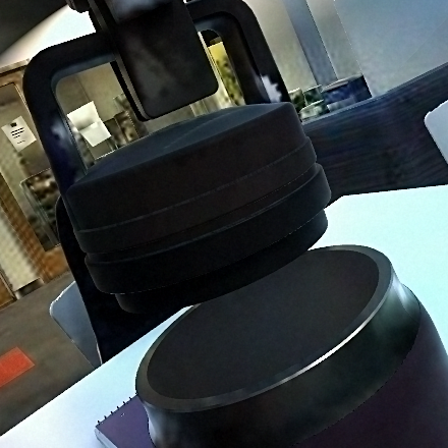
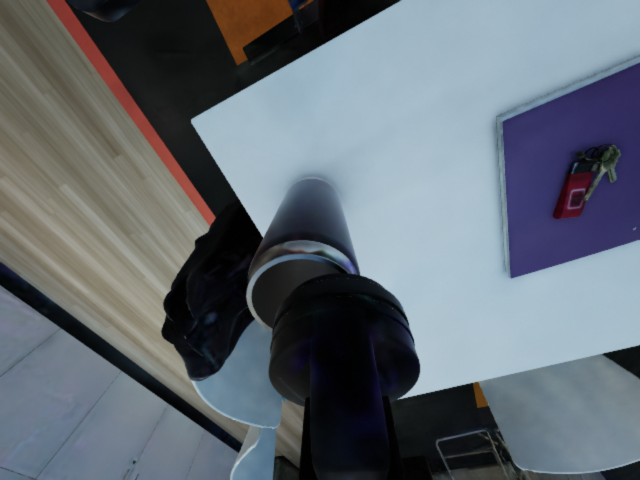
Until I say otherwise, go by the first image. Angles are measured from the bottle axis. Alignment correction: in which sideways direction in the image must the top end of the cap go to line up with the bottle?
Left

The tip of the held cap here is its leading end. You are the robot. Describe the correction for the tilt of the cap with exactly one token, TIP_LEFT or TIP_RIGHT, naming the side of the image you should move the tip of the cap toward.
TIP_RIGHT

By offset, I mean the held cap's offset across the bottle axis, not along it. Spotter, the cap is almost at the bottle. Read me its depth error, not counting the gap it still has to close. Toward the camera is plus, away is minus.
-23 mm

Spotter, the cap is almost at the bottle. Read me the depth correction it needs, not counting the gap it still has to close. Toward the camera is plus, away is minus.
+23 mm

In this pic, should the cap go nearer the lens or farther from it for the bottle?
Nearer

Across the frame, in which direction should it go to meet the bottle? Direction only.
right

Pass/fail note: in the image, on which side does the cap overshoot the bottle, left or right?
Left

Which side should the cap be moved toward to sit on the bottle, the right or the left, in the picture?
right
